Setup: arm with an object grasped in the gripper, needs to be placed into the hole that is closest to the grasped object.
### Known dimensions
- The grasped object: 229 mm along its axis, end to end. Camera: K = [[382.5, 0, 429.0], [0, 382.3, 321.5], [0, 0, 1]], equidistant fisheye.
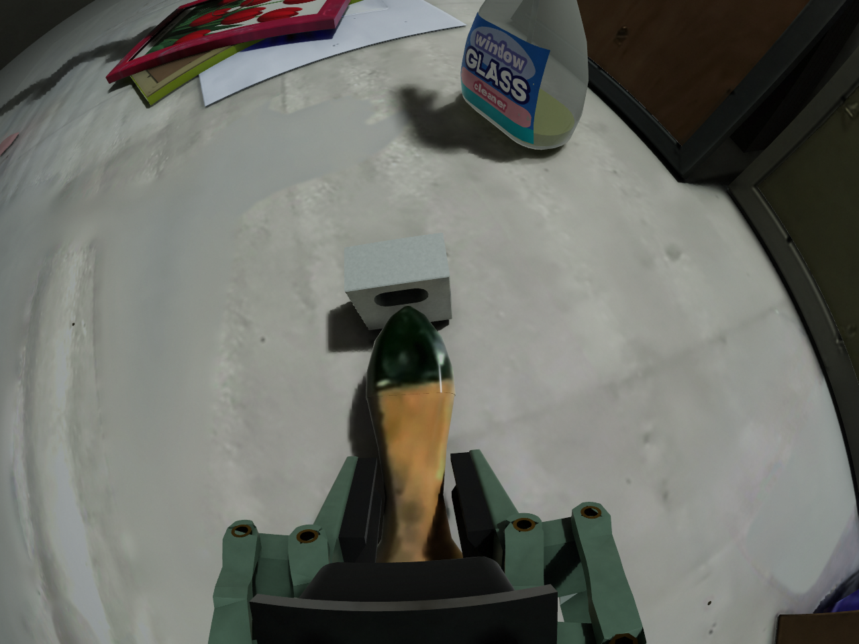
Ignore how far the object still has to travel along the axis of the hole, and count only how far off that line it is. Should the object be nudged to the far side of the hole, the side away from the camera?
Yes
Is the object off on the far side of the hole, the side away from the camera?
No
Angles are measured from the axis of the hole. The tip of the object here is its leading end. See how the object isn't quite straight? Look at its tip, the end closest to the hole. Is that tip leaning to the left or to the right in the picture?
Right
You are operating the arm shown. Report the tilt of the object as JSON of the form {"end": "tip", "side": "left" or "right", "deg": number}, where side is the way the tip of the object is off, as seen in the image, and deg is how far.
{"end": "tip", "side": "right", "deg": 4}
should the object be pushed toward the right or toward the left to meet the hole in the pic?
toward the left
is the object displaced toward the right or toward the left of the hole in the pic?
toward the right
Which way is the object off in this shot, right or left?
It's off to the right.
